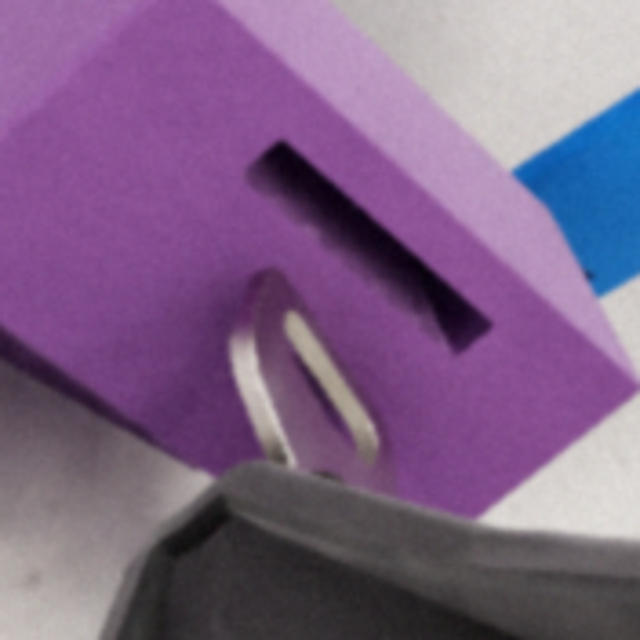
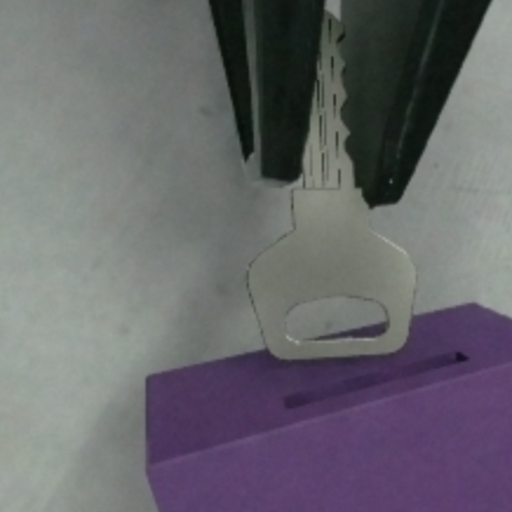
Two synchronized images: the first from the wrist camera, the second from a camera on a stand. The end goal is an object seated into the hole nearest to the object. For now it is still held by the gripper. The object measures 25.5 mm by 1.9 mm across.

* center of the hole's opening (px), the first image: (372,253)
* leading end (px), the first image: (324,348)
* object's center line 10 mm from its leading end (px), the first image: (321,430)
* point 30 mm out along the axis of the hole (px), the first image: (474,507)
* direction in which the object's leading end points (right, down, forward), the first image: [0.02, -0.56, 0.83]
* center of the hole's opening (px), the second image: (380,377)
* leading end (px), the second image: (339,357)
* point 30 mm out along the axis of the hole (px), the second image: (351,160)
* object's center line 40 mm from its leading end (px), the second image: (322,84)
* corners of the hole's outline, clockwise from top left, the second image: (279,397), (457,350), (471,359), (287,409)
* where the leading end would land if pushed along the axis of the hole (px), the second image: (341,364)
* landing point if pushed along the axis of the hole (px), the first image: (320,338)
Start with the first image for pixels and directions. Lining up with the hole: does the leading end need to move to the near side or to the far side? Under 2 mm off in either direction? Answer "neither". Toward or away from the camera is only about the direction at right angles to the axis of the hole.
near side
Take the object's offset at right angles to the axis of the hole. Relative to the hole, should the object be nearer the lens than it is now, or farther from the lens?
Nearer
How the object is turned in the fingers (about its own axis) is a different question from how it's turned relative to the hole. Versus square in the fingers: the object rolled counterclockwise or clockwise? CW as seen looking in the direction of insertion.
clockwise
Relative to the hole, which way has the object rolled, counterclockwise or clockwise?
clockwise
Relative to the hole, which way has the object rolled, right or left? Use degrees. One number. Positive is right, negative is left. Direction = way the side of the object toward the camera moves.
12.3
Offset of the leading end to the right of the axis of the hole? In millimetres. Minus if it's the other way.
-6.4
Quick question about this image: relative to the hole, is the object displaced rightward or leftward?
It's displaced leftward.
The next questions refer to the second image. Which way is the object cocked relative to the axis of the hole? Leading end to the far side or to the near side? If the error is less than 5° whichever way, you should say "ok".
near side
